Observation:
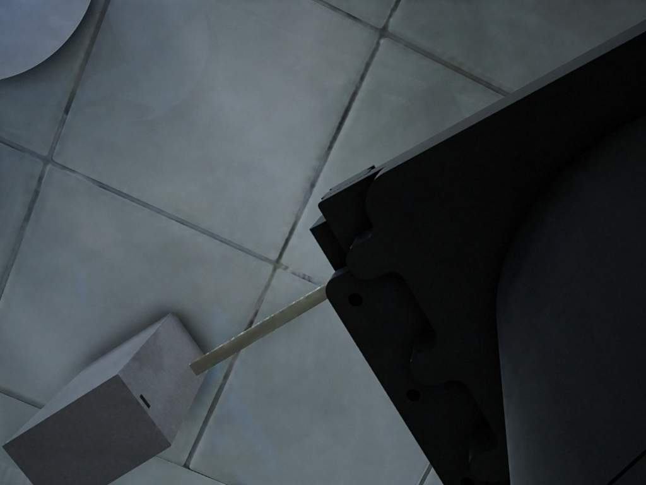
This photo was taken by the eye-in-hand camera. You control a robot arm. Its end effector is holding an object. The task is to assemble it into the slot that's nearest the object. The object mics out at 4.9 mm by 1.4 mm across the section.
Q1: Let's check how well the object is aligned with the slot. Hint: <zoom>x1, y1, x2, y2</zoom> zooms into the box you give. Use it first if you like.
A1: <zoom>80, 280, 250, 450</zoom>
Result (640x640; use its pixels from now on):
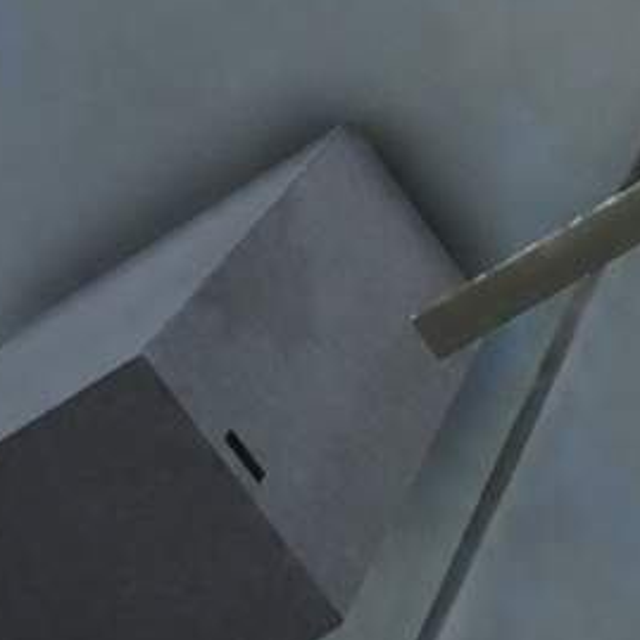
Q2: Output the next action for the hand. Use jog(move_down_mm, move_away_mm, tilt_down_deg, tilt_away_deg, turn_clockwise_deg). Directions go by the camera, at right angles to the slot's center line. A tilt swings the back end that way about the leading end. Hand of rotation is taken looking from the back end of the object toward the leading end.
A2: jog(0.5, -1.9, -1, -2, 1)
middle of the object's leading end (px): (426, 338)
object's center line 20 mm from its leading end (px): (609, 230)
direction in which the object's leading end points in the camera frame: [-0.86, 0.51, 0.05]
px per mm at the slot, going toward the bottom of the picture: 10.9
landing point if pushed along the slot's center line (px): (251, 445)
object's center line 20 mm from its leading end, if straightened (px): (606, 227)
